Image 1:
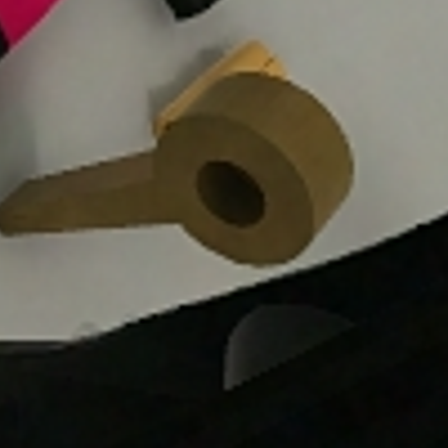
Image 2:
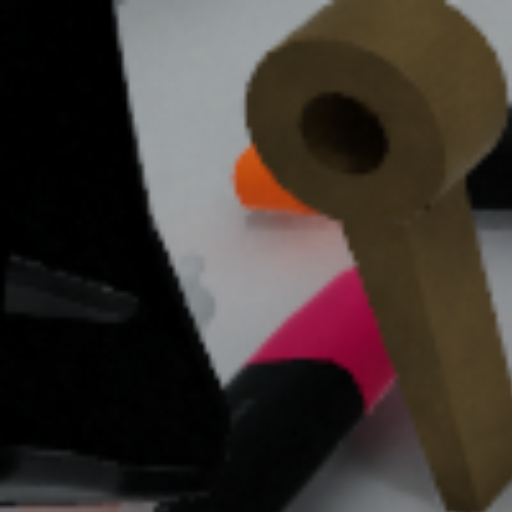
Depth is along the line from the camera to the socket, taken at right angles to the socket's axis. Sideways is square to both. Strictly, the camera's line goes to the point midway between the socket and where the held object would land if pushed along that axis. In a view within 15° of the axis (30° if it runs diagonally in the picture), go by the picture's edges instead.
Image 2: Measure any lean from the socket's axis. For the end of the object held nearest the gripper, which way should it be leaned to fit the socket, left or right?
left
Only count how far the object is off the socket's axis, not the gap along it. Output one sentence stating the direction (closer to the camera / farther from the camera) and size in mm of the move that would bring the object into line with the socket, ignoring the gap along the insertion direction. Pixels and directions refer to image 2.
Move it 2.5 mm farther from the camera.
